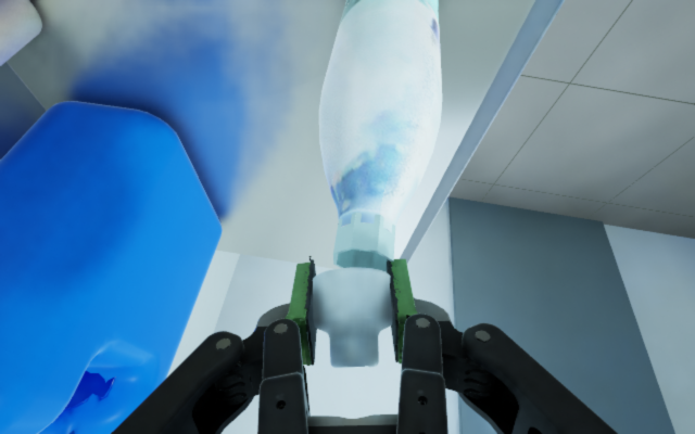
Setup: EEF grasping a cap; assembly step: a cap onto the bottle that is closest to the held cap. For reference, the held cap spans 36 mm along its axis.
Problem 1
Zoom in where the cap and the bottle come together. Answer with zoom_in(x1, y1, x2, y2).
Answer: zoom_in(220, 190, 430, 400)
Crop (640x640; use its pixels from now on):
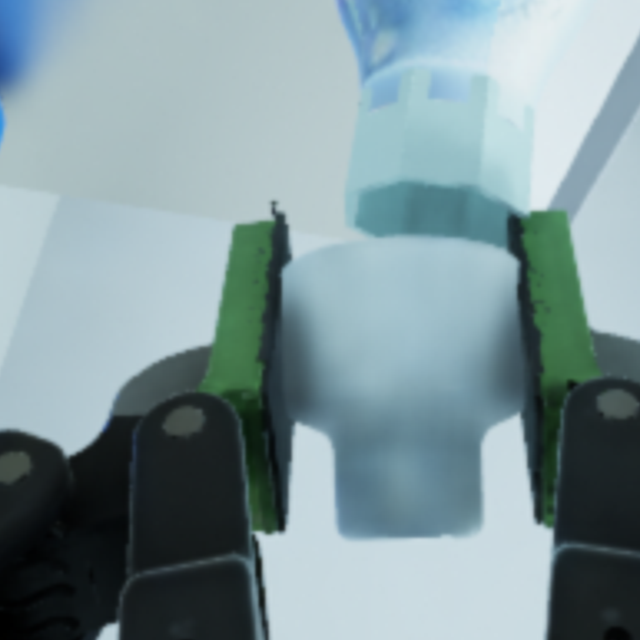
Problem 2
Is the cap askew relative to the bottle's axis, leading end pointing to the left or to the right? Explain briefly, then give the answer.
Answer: Leading end at (401, 266)
30 mm back along its center line: (408, 489)
If it were straight, that would be at (373, 483)
The difference has a component of 35.8 px to the right
At about 7.71 px/mm, that's 35.8 / 7.71 = 4.6 mm
Its back end leans asin(4.6 / 30) = 9° that way, so its leading end points to the left
So: left
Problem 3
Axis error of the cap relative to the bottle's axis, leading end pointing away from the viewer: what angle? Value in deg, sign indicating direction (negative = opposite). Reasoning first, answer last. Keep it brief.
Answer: If it were straight, the cap would be seen about 67° from end-on
It's seen about 75° from end-on
Its back end leans 75 - 67 = 8° away from the viewer, so its leading end points toward the viewer
So: -8
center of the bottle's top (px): (434, 221)
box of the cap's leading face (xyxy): [281, 232, 521, 294]
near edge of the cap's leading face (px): (406, 232)
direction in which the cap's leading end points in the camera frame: [-0.03, -0.91, 0.42]
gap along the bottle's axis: 9.3 mm
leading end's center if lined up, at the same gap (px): (427, 278)
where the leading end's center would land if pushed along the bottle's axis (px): (408, 209)
